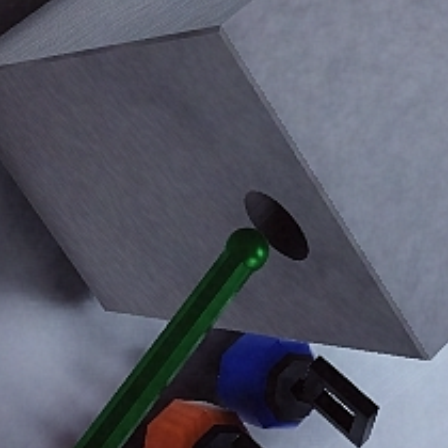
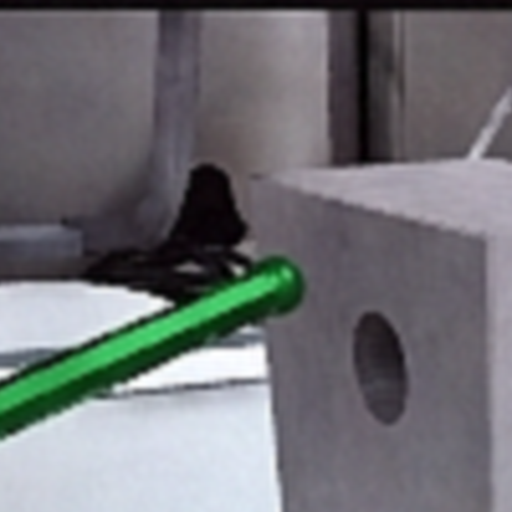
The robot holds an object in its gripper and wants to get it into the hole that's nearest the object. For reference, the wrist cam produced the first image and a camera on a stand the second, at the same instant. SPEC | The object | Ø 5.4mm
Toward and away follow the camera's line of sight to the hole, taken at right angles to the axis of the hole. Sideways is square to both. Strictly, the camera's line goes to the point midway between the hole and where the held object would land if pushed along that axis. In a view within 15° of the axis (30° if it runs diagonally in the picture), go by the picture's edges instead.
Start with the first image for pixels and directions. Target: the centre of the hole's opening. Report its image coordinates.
(275, 225)
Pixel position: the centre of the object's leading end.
(260, 232)
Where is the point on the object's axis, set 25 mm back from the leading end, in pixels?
(128, 407)
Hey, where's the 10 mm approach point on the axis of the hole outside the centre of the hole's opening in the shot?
(219, 276)
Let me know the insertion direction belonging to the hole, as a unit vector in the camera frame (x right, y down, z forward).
[0.66, -0.56, 0.50]
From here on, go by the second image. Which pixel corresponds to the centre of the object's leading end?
(297, 277)
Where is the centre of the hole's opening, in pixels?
(379, 368)
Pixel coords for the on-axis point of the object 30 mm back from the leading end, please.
(33, 395)
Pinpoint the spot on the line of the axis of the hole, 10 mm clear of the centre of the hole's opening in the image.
(287, 382)
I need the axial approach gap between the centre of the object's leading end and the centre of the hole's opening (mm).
6.2 mm
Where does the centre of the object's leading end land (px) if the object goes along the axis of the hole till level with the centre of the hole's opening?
(354, 270)
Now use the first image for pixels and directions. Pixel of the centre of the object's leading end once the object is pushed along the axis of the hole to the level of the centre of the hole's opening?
(296, 200)
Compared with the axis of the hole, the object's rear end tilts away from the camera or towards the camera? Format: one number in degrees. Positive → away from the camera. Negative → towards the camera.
15.6
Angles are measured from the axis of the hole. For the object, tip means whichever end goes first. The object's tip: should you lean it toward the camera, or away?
away
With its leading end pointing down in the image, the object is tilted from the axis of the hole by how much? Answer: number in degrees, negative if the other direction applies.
-11.1
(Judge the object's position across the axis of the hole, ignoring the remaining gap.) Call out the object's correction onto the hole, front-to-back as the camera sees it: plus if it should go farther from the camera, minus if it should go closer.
+9.6 mm
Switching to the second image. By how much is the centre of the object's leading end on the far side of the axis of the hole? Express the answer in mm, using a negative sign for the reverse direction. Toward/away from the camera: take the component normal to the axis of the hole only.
1.9
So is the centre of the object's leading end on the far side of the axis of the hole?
Yes
